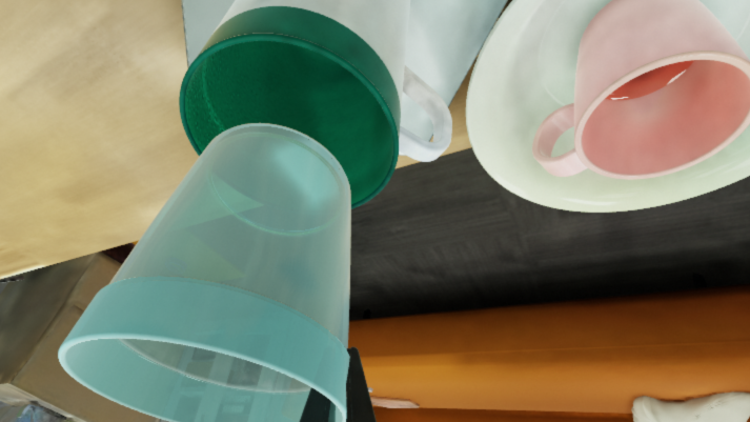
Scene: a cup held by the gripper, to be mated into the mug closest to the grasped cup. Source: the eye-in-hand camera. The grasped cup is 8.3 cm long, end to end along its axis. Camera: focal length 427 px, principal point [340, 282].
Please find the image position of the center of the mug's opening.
[288, 144]
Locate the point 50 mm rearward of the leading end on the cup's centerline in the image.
[241, 297]
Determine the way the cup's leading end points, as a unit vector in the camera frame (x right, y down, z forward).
[0.14, -0.82, 0.55]
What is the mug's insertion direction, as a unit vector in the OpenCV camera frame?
[0.17, -0.86, 0.49]
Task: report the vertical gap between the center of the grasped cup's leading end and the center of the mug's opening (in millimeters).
3.2 mm
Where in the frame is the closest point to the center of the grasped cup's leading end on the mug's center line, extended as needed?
[286, 151]
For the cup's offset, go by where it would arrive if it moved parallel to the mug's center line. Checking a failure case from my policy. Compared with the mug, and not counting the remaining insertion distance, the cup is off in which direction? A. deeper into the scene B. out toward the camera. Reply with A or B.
A
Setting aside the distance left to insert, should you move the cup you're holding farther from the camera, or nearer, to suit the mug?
Nearer
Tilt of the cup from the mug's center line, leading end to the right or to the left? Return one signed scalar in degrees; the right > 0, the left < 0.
0
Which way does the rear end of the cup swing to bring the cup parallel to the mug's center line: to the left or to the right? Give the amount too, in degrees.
0 degrees
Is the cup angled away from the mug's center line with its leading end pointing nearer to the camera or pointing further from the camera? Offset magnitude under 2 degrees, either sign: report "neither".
further
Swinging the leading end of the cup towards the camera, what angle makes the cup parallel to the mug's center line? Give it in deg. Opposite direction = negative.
4
